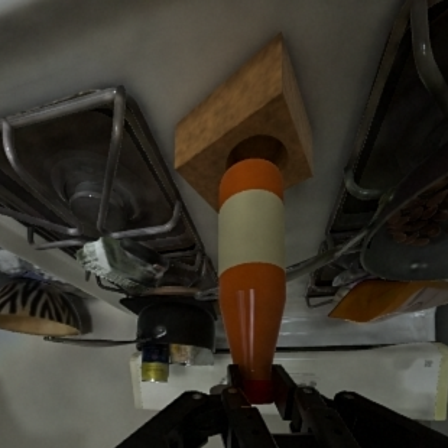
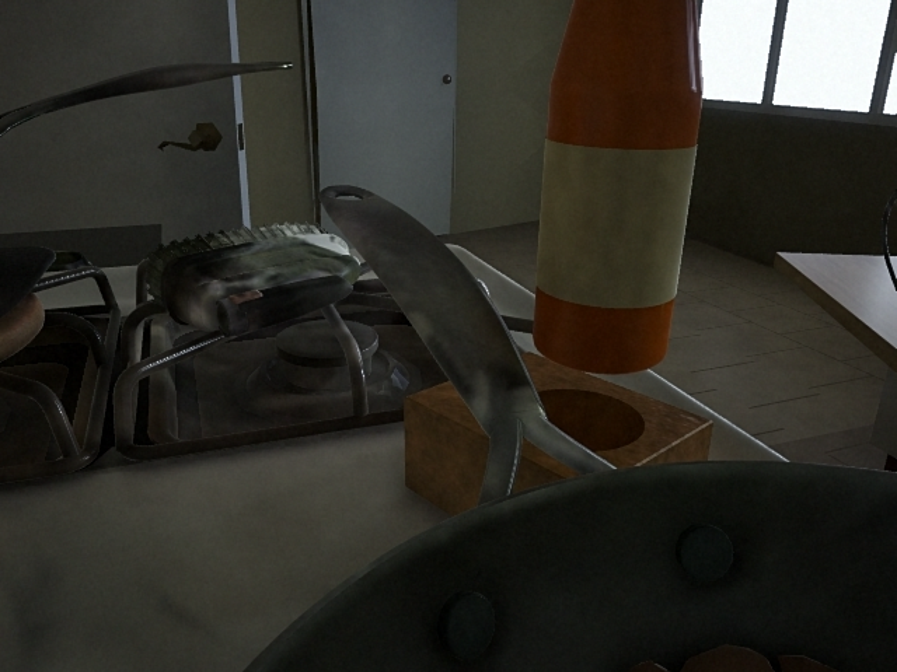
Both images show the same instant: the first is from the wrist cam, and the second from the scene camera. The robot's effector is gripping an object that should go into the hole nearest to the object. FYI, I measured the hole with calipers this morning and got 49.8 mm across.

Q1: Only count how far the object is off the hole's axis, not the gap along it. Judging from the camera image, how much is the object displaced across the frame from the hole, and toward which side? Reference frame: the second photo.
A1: 6 mm toward the right
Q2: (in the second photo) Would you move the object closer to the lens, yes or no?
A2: Yes
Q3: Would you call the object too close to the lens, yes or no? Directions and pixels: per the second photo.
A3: No
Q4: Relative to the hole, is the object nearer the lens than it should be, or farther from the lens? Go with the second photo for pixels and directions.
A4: Farther
